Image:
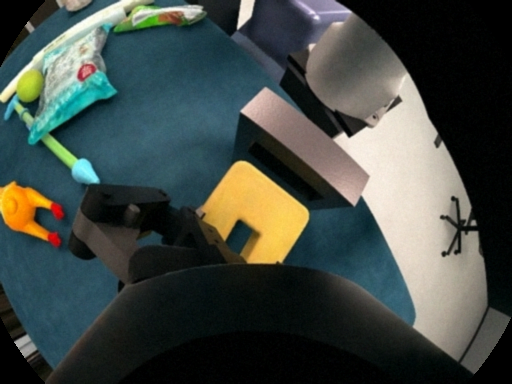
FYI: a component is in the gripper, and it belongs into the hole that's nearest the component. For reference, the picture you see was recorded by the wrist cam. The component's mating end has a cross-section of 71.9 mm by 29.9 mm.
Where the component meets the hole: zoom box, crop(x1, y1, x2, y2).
crop(230, 90, 390, 250)
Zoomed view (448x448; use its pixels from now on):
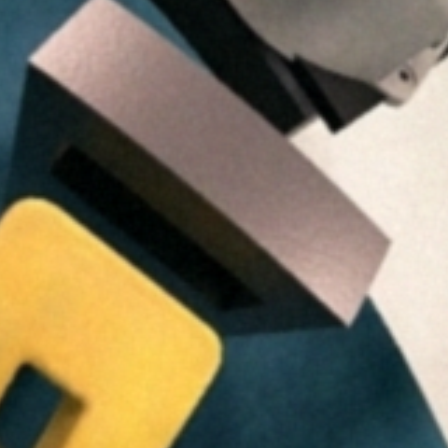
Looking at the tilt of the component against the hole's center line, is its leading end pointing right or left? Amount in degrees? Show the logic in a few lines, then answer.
Leading end at (121, 271)
50 mm back along its center line: (18, 415)
If it were straight, that would be at (14, 413)
The difference has a component of 4.0 px right
At about 3.64 px/mm, that's 4.0 / 3.64 = 1.1 mm
Its rear end leans asin(1.1 / 50) = 1° that way, so its leading end points left
Final answer: left, 1°
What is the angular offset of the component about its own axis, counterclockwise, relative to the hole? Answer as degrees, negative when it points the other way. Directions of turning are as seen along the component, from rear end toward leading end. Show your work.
Across its leading end, its midline runs from (34, 203) to (202, 335)
Matched to the hole, that would run from (33, 205) to (205, 335)
So it's rolled about 4° clockwise
Final answer: -4
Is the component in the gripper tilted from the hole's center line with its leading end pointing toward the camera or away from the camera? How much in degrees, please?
toward, 2°
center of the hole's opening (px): (151, 232)
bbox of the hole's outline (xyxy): [47, 135, 267, 312]
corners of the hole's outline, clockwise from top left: (62, 135), (267, 304), (221, 312), (47, 172)
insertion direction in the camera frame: [0.60, -0.78, 0.20]
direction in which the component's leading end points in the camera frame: [0.58, -0.80, 0.16]
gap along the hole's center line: 14.9 mm
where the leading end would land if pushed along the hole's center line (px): (150, 232)
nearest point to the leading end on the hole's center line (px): (122, 272)
